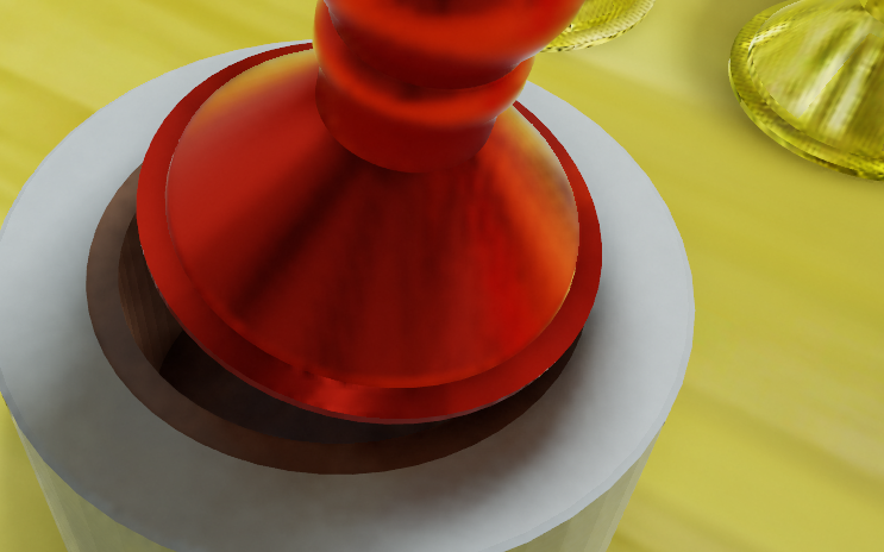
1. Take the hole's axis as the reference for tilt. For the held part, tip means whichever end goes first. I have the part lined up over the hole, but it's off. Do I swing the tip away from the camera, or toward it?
Toward the camera.

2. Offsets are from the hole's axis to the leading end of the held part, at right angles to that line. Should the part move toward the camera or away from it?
away

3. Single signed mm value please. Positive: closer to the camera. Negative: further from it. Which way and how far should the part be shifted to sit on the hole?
-4

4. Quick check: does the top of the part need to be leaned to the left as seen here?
Yes.

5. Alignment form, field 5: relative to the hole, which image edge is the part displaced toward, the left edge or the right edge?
Right edge
